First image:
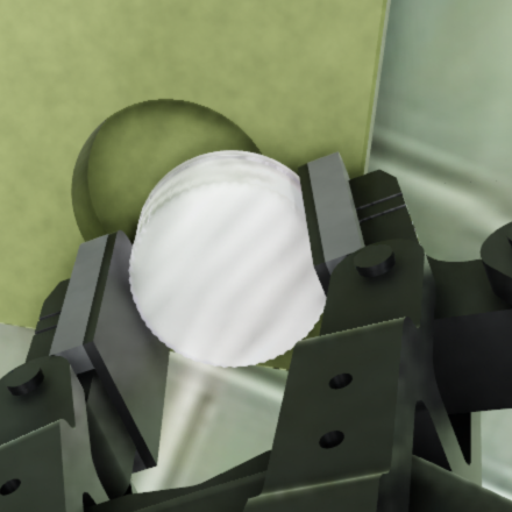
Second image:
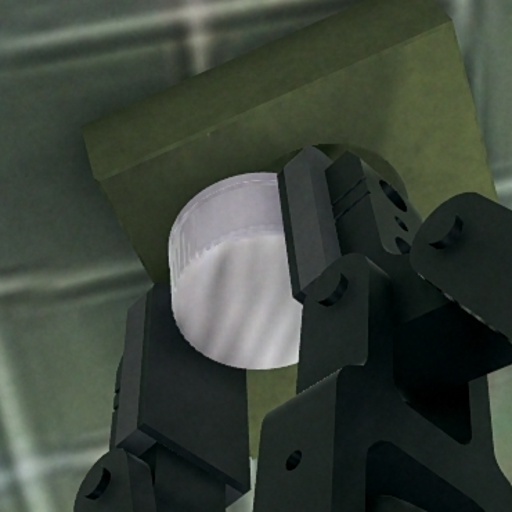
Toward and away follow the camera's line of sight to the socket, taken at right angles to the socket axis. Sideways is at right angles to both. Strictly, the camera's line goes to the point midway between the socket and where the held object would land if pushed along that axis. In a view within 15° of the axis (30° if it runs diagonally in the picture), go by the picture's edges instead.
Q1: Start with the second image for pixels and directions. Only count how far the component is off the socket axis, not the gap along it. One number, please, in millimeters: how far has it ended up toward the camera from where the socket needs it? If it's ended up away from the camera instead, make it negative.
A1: +4 mm
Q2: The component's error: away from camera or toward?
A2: Toward the camera.
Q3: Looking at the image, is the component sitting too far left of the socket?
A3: Yes
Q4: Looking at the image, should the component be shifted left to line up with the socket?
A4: No
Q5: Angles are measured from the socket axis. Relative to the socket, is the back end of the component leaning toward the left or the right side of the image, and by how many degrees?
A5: Toward the left side, 9 degrees
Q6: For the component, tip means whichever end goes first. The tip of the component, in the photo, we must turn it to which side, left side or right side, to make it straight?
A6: left
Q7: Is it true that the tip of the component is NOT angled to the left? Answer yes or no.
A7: yes
